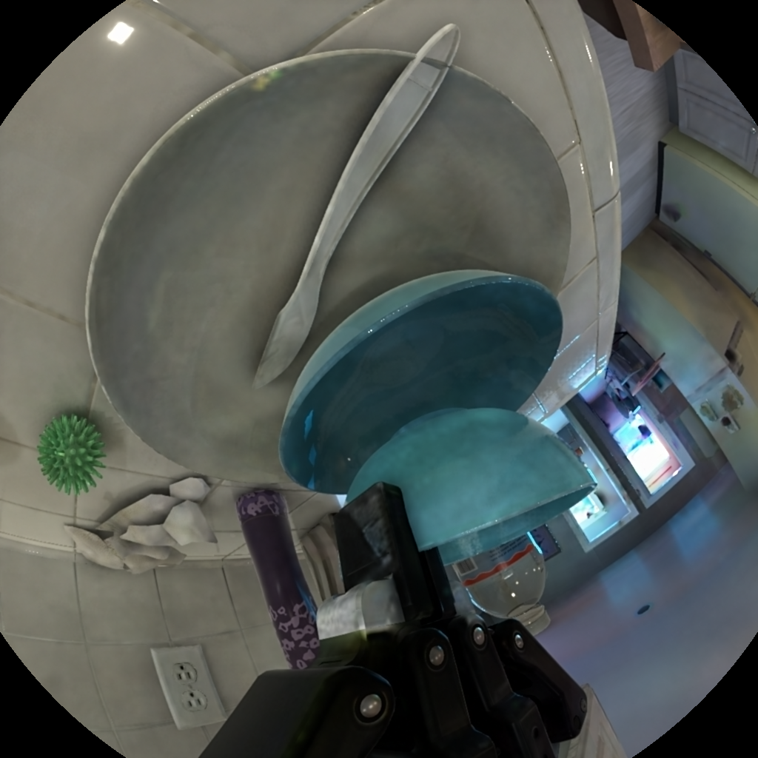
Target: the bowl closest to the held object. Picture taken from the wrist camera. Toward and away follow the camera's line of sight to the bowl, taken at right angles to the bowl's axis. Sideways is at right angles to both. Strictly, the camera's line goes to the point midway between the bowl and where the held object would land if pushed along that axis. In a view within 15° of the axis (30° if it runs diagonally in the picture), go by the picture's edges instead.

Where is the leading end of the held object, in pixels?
[433, 436]
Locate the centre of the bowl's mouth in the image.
[440, 416]
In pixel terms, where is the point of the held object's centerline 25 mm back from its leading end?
[452, 486]
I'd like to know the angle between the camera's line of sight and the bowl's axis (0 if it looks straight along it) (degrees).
67
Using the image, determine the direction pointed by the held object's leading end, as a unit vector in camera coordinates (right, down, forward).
[-0.22, -0.73, 0.65]
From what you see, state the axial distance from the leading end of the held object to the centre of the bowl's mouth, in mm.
7.1
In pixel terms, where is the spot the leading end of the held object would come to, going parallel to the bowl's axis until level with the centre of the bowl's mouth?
[426, 423]
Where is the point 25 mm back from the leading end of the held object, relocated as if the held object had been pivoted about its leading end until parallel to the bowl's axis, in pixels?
[461, 483]
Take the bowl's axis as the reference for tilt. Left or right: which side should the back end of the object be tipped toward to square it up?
Right
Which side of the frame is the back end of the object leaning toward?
Left
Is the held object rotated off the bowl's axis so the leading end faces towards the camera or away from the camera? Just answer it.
away
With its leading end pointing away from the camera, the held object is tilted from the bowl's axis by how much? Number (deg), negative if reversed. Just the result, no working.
7
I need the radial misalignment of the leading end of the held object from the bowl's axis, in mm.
7.4
